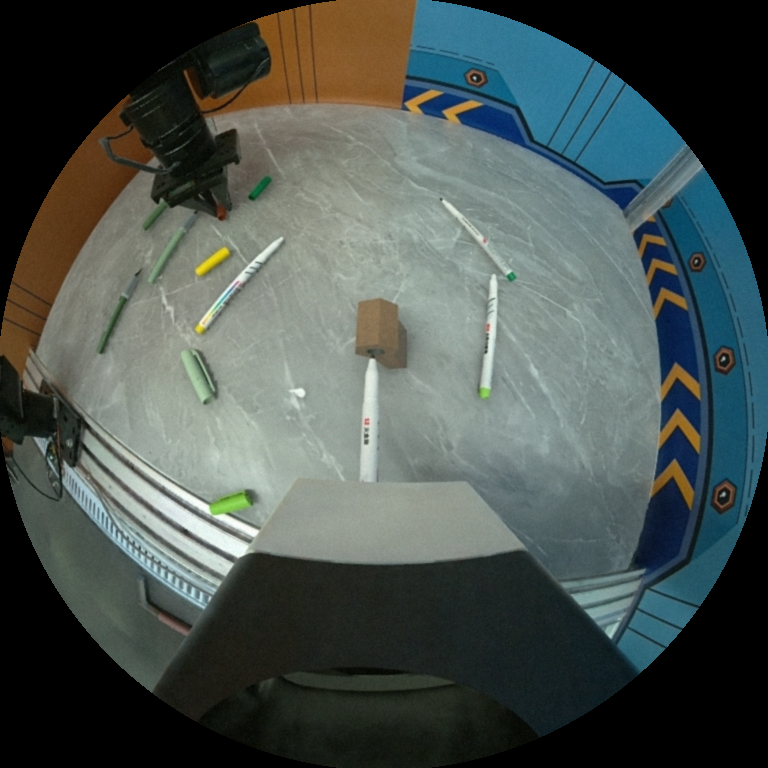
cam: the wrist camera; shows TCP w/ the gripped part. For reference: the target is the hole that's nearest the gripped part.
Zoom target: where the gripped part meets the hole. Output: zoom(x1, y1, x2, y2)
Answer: zoom(330, 310, 430, 410)
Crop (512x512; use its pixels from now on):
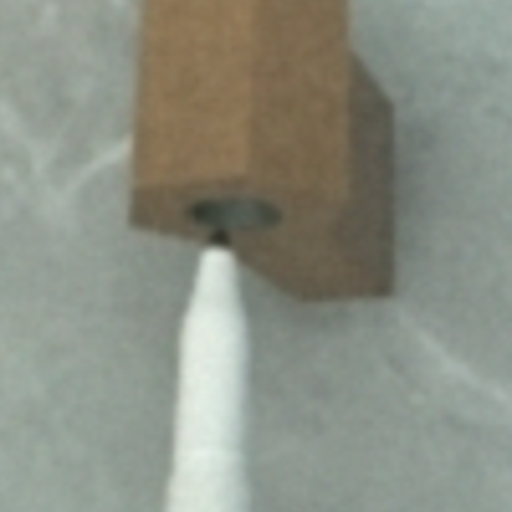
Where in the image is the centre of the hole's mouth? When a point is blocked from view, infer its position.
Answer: (233, 214)
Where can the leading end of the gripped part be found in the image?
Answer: (219, 228)
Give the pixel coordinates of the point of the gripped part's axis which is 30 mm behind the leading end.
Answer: (210, 457)
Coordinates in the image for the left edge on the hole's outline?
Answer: (190, 212)
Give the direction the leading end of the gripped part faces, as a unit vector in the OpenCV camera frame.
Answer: [0.02, -0.92, 0.38]
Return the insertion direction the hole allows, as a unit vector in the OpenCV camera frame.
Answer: [0.02, -0.98, 0.20]
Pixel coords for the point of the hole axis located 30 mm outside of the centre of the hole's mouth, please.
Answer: (225, 440)
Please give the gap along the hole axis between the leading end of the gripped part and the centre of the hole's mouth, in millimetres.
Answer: 4.7 mm
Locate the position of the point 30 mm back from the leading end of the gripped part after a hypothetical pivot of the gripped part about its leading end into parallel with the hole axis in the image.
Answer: (210, 468)
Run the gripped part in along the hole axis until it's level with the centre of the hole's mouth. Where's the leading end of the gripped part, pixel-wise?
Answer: (220, 192)
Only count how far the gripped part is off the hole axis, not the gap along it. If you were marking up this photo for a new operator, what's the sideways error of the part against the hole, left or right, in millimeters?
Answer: Left, 1.7 mm
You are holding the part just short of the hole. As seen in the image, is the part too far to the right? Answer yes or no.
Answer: No
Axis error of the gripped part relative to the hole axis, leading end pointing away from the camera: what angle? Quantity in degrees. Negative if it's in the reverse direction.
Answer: 11
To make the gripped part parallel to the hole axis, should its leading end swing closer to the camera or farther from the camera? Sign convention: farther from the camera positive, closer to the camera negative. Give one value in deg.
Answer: -11
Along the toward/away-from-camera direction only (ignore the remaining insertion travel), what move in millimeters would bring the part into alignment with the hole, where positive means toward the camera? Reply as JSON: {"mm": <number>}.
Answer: {"mm": -8.3}
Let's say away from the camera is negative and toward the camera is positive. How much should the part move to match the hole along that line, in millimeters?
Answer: -8.3 mm
